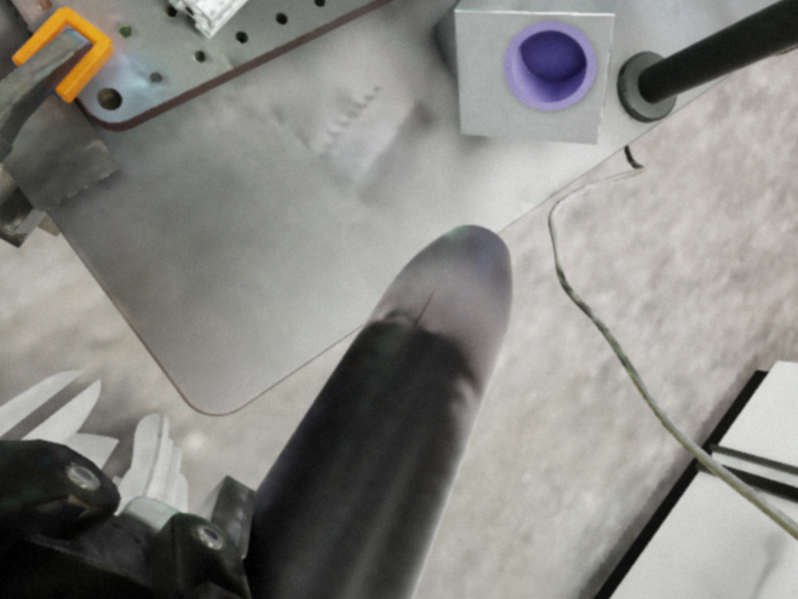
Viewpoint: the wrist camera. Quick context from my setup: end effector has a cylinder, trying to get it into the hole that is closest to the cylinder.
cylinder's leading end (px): [476, 253]
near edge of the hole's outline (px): [561, 31]
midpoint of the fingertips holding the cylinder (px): [295, 577]
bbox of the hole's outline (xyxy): [512, 30, 586, 102]
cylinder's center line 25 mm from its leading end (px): [454, 297]
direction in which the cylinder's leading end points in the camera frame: [0.33, -0.61, 0.72]
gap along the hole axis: 146.2 mm
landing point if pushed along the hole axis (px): [543, 65]

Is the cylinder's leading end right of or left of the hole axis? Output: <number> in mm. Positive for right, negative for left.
-2.9

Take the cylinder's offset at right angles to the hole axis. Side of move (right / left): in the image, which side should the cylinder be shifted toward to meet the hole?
Right

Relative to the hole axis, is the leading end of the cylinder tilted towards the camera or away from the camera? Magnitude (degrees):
6 deg away

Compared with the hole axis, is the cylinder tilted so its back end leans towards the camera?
yes

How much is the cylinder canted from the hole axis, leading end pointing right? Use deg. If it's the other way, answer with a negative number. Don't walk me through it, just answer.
4
